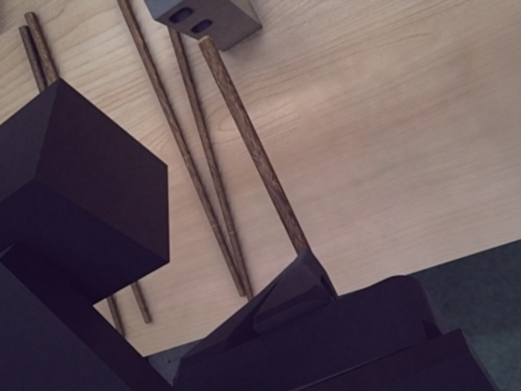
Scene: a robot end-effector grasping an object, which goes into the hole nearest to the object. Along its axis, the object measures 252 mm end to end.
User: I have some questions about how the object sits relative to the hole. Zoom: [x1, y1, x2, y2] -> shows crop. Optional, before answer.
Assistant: [120, 0, 250, 130]
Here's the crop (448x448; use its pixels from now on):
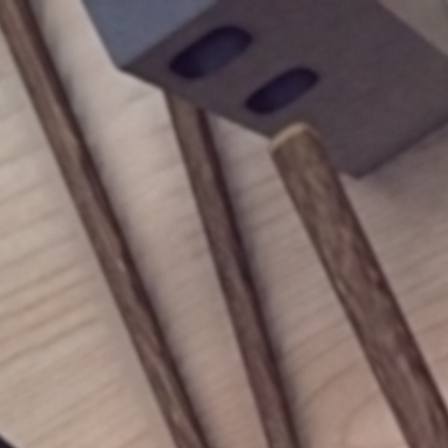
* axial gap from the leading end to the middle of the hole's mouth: 16.9 mm
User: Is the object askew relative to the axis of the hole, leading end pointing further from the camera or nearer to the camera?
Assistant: further
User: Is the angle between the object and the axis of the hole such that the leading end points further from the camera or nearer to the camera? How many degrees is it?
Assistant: 18 degrees further
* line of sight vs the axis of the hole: 67 degrees
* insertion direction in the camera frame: [-0.45, -0.89, 0.01]
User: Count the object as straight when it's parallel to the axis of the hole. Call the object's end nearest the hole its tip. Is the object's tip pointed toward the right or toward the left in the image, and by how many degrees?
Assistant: Toward the right, 2°
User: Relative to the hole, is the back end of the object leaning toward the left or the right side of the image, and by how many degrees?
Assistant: Toward the left side, 2 degrees
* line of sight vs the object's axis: 52 degrees
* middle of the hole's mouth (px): [211, 52]
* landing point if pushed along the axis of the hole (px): [240, 38]
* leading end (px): [292, 141]
